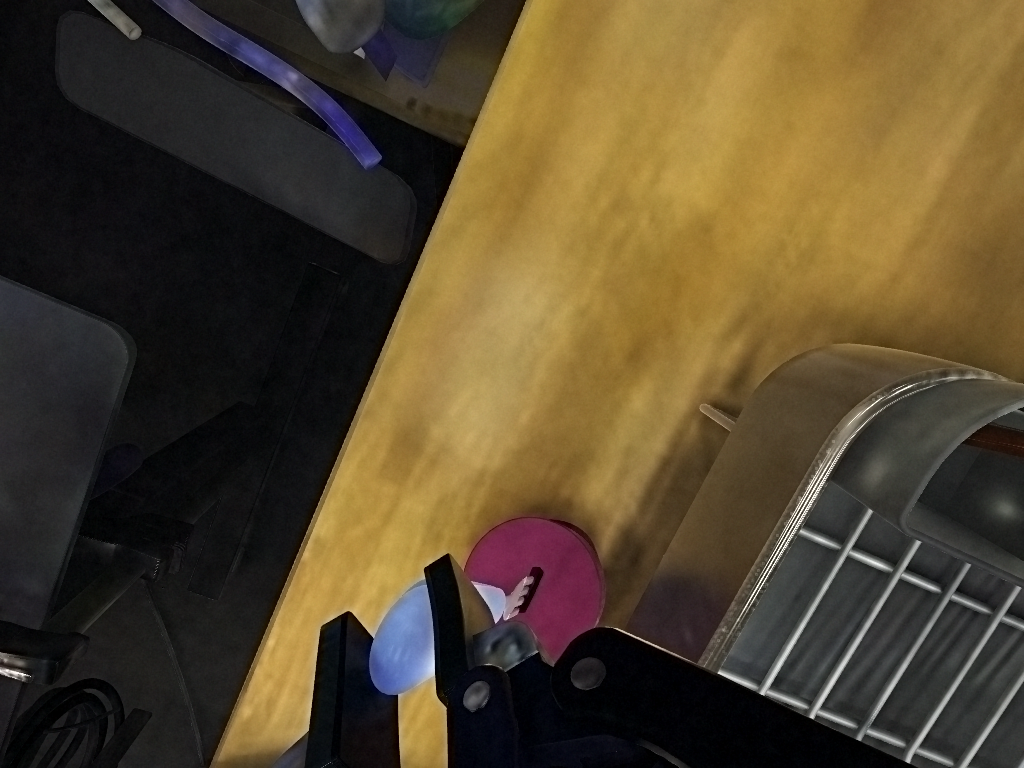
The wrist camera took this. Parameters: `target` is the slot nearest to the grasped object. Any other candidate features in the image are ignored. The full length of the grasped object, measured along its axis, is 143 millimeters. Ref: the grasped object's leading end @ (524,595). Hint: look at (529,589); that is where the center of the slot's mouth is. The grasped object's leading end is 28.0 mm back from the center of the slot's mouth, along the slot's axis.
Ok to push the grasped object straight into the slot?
No. Move the grasped object 3.0 mm to the left. Then push it straight in.
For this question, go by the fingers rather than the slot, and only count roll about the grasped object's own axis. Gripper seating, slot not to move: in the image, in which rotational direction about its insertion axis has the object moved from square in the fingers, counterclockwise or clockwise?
Counterclockwise
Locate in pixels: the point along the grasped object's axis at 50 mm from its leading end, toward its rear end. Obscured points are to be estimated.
(496,605)
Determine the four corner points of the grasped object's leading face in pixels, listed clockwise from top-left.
(531,575), (534,577), (517,615), (513,613)
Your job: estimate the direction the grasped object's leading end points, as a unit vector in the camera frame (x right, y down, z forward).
[0.22, 0.27, 0.94]
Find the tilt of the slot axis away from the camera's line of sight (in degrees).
11 degrees
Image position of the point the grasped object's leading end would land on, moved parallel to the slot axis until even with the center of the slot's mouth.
(535,592)
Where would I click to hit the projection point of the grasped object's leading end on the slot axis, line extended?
(517,592)
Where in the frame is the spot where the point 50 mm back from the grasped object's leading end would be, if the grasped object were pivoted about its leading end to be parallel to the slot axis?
(497,603)
